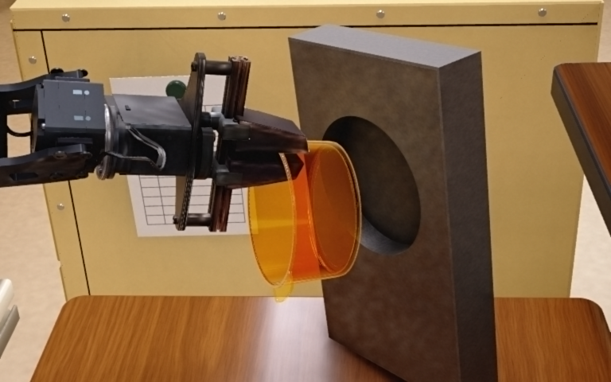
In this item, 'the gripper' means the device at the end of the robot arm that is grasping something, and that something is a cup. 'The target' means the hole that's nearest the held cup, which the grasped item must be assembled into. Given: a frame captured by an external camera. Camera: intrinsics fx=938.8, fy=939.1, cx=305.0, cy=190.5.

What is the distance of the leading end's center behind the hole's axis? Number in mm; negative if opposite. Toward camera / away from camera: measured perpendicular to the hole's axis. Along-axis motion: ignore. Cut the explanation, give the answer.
9
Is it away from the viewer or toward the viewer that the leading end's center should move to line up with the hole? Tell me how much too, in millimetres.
toward, 9 mm
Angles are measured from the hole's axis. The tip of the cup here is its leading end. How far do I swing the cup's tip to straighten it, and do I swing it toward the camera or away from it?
10°, away from the camera
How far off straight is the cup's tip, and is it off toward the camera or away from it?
10°, toward the camera
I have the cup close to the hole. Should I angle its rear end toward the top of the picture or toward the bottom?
Bottom
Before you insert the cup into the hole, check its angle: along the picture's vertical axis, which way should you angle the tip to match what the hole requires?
Up
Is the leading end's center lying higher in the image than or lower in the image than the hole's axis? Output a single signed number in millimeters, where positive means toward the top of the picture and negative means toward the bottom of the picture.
-4
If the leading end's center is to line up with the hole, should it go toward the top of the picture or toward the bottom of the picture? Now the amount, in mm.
up, 4 mm
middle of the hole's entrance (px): (367, 186)
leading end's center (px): (335, 208)
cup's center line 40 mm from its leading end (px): (269, 213)
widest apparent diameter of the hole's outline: 148 px
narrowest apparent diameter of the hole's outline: 87 px
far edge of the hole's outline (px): (330, 204)
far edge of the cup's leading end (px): (312, 222)
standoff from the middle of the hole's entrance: 21 mm
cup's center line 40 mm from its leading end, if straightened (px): (280, 234)
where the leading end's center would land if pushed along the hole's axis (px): (362, 196)
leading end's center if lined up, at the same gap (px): (340, 199)
